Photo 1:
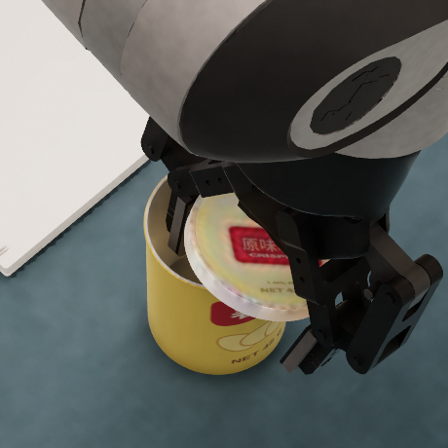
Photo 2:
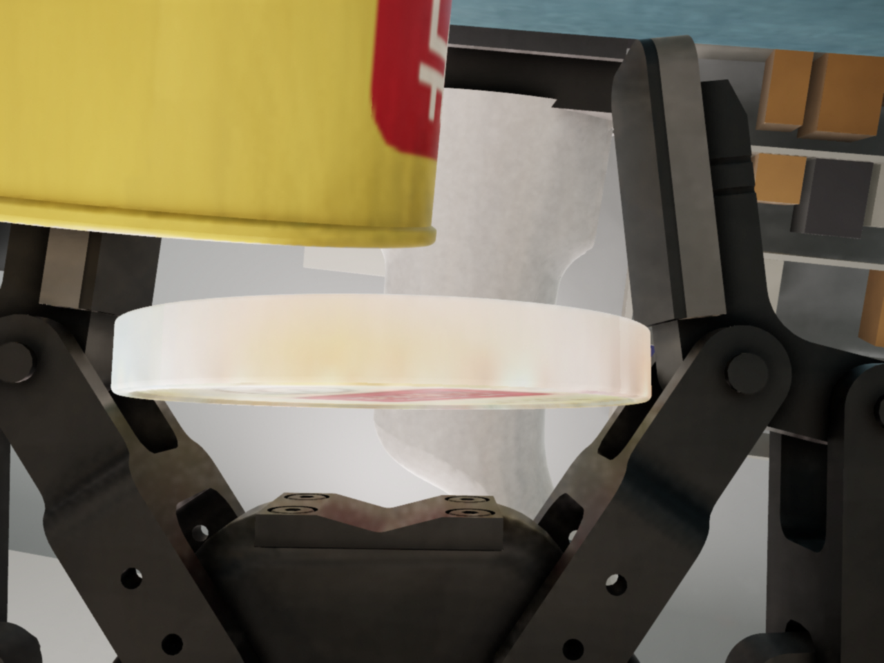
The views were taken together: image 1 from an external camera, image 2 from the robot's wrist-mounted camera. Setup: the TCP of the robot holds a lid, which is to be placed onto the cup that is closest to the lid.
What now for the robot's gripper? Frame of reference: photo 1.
Tilt the lid's back end 14° to the left and 8° toward the viewer, pivoting on its leading end. Shift the lid 19.4 mm to the left and 20.4 mm away from the viewer. Then push it straight on.
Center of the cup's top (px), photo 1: [221, 221]
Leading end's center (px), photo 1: [265, 251]
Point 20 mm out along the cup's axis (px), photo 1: [222, 197]
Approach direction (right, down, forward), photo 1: [-0.01, 0.50, 0.86]
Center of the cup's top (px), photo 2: [186, 221]
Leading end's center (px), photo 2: [387, 335]
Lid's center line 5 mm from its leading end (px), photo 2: [386, 371]
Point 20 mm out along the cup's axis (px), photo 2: [179, 366]
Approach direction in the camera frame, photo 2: [0.09, -0.98, -0.15]
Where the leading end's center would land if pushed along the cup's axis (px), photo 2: [395, 240]
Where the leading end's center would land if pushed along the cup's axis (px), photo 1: [263, 266]
